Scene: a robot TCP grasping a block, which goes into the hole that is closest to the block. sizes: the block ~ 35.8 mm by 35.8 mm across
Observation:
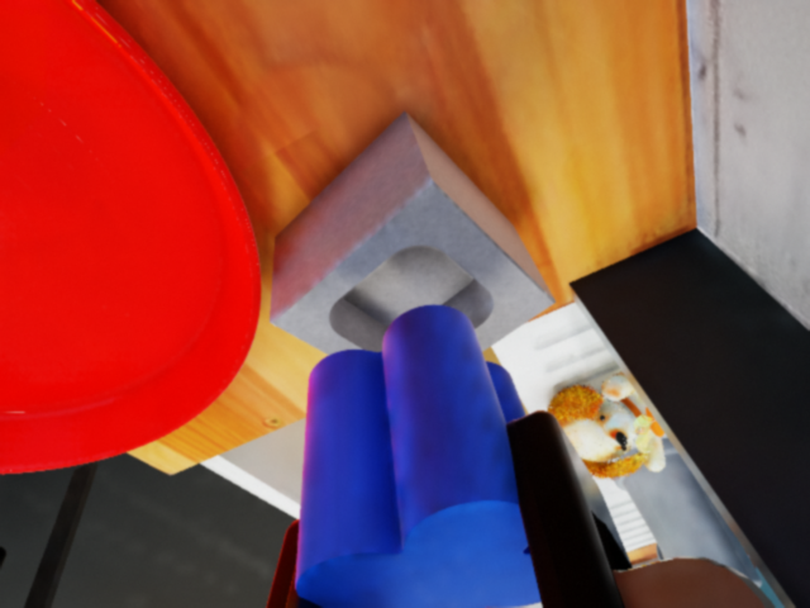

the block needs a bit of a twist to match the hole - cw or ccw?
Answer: ccw

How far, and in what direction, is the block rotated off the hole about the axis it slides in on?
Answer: 10 degrees clockwise

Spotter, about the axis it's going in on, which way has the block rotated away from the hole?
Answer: Clockwise

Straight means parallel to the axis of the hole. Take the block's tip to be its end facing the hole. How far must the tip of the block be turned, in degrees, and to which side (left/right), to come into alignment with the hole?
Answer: 2 degrees, left

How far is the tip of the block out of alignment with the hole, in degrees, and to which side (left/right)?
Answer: 2 degrees, right

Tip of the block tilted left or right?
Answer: Right

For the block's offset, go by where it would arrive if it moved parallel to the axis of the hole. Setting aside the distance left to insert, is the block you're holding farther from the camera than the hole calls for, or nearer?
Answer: Nearer

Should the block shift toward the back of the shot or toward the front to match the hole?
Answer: Toward the back

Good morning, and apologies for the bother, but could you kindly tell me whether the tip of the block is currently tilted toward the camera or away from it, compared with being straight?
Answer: Away

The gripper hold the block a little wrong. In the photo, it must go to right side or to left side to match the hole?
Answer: Right side

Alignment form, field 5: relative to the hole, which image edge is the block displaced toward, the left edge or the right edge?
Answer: Left edge
